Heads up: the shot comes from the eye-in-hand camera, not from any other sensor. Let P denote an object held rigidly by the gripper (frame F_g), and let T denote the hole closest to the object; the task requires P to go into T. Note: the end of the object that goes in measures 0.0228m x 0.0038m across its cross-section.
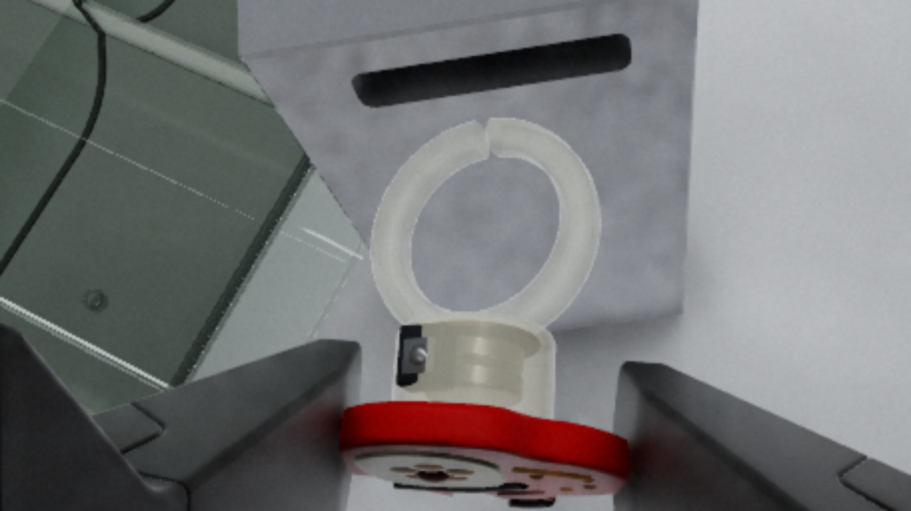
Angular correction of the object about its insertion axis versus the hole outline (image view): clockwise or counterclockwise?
clockwise

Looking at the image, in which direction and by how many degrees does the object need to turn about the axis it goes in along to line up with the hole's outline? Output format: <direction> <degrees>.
clockwise 17

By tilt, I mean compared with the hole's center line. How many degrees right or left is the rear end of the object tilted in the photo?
9° left.

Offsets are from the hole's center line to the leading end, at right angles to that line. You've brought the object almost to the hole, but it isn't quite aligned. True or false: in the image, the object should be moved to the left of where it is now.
False

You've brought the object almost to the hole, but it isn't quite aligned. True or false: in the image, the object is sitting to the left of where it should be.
True

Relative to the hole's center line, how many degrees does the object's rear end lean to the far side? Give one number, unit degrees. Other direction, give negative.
-1

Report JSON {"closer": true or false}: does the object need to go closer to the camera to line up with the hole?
{"closer": true}

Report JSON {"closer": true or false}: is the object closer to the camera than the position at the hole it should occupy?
{"closer": false}

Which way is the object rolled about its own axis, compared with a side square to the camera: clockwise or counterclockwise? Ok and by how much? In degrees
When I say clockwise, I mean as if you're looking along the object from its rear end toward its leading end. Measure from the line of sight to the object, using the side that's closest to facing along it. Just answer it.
26 degrees counterclockwise

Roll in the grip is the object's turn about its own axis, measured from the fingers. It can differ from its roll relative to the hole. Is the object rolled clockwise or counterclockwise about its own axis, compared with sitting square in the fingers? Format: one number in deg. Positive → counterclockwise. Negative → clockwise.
27
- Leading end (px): [488, 123]
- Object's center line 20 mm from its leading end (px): [477, 319]
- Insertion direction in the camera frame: [-0.09, -0.92, 0.39]
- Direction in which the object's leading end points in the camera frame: [0.06, -0.91, 0.40]
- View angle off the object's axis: 63 degrees
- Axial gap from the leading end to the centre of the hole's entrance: 2.5 mm
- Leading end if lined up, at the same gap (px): [494, 96]
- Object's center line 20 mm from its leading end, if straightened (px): [510, 320]
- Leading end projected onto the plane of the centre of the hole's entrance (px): [486, 100]
